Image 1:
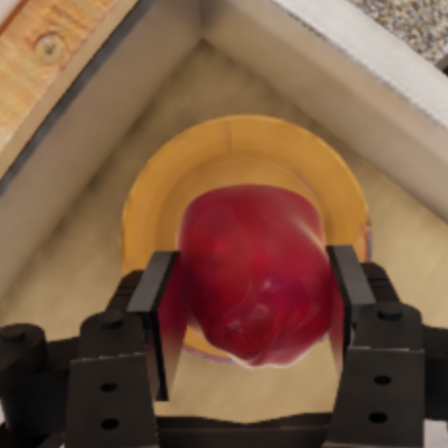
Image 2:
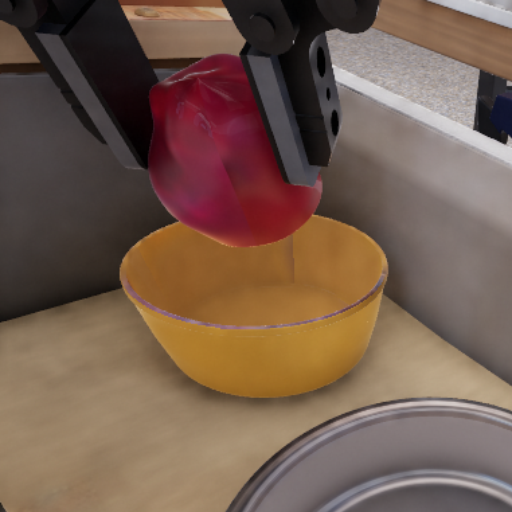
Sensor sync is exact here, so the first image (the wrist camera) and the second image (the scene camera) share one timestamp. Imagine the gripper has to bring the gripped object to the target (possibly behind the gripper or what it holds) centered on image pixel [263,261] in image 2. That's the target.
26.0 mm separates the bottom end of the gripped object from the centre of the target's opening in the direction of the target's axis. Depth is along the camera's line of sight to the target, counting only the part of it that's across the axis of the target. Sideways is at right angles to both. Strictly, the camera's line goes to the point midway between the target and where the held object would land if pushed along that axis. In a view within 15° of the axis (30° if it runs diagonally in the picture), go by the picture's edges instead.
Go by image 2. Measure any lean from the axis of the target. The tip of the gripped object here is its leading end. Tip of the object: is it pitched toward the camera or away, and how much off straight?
Away, 31°
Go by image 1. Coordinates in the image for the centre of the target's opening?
(246, 240)
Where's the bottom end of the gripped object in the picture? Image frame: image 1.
(248, 245)
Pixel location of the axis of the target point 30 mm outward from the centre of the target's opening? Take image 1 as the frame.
(250, 240)
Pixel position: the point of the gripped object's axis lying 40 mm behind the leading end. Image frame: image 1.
(271, 339)
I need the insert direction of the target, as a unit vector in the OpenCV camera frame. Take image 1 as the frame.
[-0.06, 0.08, 1.00]
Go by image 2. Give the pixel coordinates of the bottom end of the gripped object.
(249, 187)
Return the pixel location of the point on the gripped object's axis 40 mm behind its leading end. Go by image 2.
(208, 85)
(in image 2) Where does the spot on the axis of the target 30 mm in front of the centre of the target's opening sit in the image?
(251, 173)
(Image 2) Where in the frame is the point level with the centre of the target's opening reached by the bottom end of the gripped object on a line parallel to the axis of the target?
(260, 262)
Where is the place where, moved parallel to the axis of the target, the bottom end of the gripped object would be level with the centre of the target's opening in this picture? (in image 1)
(244, 244)
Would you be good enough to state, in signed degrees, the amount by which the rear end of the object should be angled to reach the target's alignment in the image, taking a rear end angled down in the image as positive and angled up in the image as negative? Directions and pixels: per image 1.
-32°
